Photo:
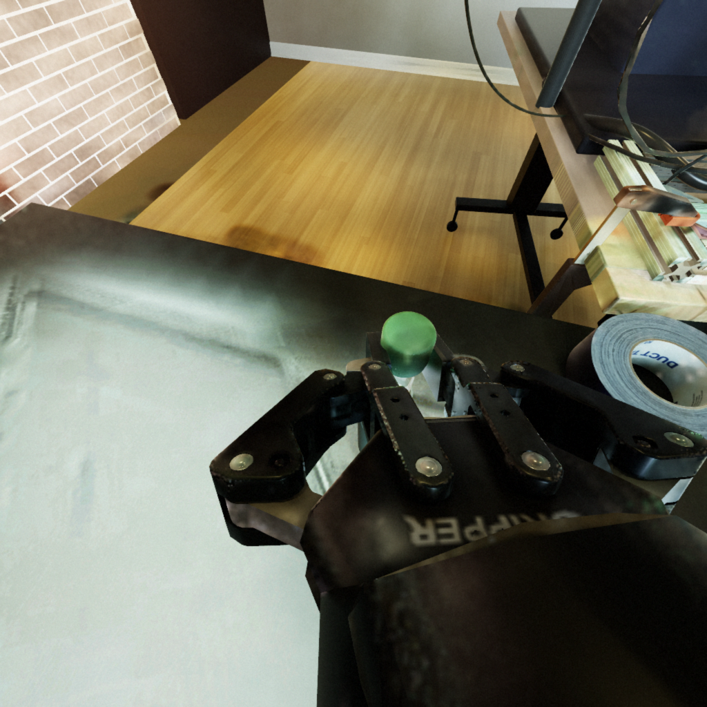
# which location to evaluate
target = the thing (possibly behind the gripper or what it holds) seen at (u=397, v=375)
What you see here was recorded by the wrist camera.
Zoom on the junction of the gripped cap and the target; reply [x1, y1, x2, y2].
[350, 320, 460, 430]
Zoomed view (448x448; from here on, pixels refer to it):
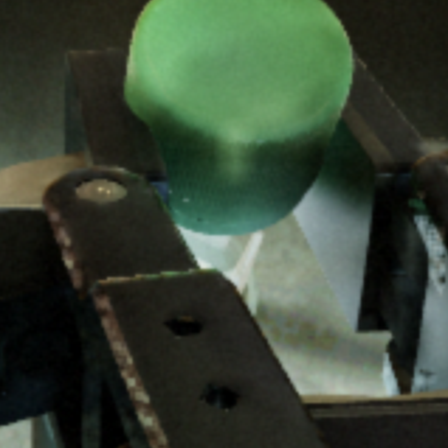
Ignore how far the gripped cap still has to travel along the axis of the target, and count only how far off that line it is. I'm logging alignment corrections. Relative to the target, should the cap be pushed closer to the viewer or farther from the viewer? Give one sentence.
It should be pushed farther from the viewer.
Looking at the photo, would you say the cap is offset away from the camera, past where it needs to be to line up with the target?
No
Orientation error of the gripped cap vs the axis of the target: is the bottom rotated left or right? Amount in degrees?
0°
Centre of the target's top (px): x=193, y=227
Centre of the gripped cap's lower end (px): x=216, y=151
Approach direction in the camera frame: [0.01, 0.52, 0.86]
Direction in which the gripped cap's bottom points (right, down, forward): [0.00, 0.52, 0.85]
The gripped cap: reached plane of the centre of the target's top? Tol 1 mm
No
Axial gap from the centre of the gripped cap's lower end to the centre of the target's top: 30.1 mm
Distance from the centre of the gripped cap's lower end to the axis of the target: 4.4 mm
